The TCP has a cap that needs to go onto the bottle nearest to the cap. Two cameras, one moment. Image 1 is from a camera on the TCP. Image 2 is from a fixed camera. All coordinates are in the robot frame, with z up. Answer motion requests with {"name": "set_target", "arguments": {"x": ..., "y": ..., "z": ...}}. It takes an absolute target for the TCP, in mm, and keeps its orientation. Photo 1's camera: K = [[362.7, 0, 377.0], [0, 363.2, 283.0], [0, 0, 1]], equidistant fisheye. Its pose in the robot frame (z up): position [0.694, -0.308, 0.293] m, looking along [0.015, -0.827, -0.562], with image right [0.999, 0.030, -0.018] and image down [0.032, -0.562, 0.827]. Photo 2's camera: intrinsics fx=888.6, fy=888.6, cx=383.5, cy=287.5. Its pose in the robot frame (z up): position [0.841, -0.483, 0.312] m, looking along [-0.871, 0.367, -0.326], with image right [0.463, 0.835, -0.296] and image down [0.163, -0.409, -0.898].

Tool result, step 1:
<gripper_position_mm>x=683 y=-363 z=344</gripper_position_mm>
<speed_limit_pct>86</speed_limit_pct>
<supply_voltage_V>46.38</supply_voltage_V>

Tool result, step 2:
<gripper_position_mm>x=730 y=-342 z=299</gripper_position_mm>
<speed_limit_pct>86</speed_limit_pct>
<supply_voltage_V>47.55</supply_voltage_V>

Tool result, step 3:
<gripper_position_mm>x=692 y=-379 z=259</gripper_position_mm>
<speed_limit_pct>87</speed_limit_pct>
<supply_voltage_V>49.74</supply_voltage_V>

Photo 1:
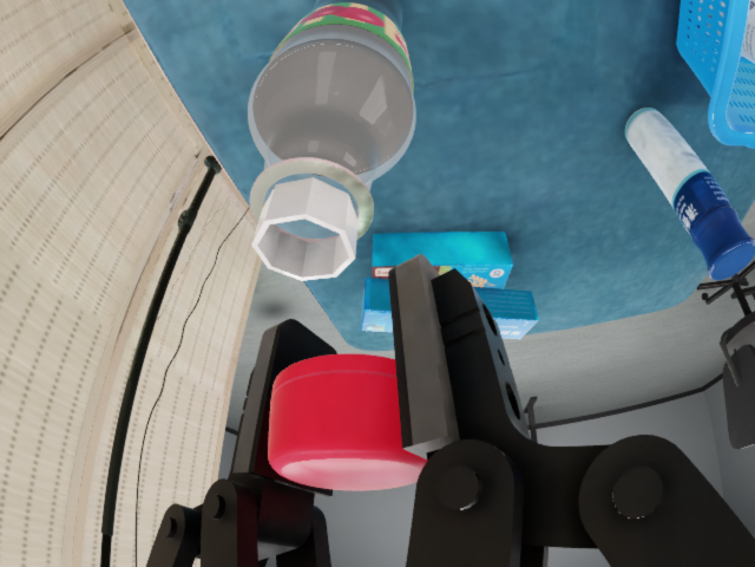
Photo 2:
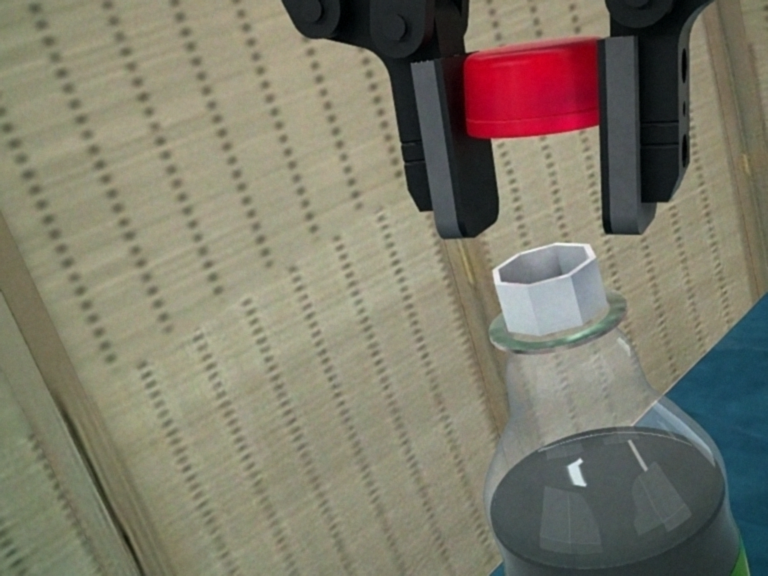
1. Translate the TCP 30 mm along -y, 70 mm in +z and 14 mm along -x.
{"name": "set_target", "arguments": {"x": 678, "y": -409, "z": 329}}
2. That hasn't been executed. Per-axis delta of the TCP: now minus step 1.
x=9 y=-16 z=-85
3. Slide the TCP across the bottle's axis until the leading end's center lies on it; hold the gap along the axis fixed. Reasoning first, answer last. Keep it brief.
Now at x=692 y=-379 z=259
Move by x=-14 y=1 z=0
x: 692 - 14 = 678
y: -379 + 1 = -378
z: 259 + 0 = 259
So: {"name": "set_target", "arguments": {"x": 678, "y": -378, "z": 259}}
